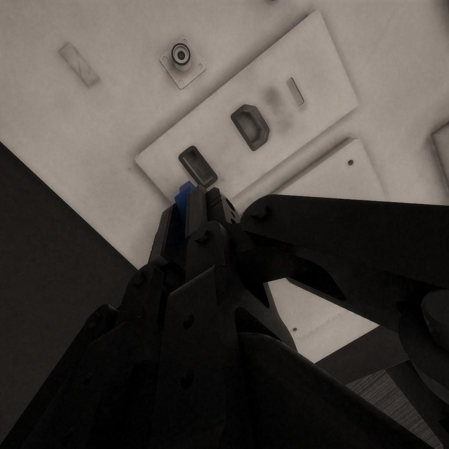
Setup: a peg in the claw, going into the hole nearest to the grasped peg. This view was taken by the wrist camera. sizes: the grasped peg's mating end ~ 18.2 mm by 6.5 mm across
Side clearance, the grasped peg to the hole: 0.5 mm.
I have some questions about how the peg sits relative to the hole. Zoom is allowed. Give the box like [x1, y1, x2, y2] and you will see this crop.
[140, 130, 250, 240]
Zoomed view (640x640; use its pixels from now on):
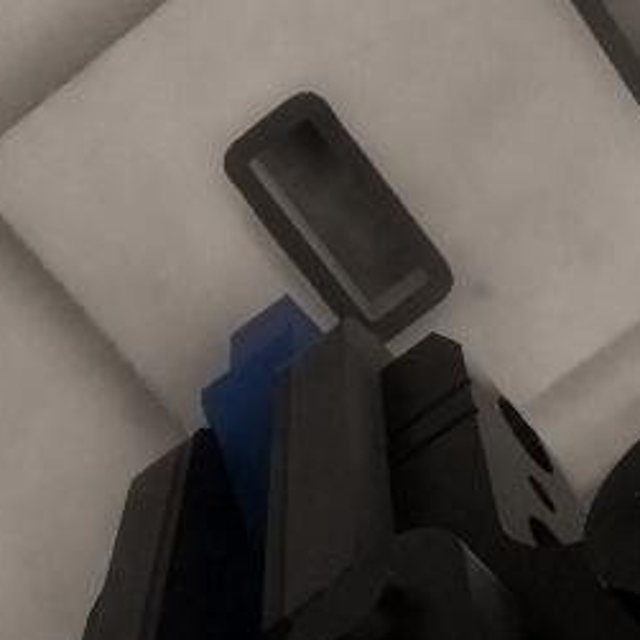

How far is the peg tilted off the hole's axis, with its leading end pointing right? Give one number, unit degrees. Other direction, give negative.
-2

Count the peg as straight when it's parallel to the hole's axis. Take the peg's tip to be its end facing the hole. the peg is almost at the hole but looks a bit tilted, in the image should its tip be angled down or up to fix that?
its tip should be angled down.

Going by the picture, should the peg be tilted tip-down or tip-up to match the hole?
tip-down

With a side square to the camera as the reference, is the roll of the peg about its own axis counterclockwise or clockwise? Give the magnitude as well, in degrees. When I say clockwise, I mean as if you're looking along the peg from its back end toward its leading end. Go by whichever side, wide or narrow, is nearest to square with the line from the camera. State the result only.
35° counterclockwise

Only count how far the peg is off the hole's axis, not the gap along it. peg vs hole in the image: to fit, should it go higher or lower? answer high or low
high
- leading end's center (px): (325, 383)
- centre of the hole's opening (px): (340, 223)
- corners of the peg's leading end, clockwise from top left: (229, 335), (286, 292), (414, 429), (360, 467)
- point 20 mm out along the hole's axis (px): (341, 260)
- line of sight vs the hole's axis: 8°
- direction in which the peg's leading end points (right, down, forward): [-0.14, -0.59, 0.79]

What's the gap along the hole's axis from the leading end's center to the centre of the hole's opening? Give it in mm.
Hard to tell from nearly end-on: about 3 to 17 mm. A look from the side would help.
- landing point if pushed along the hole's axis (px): (326, 348)
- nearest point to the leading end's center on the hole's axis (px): (341, 247)
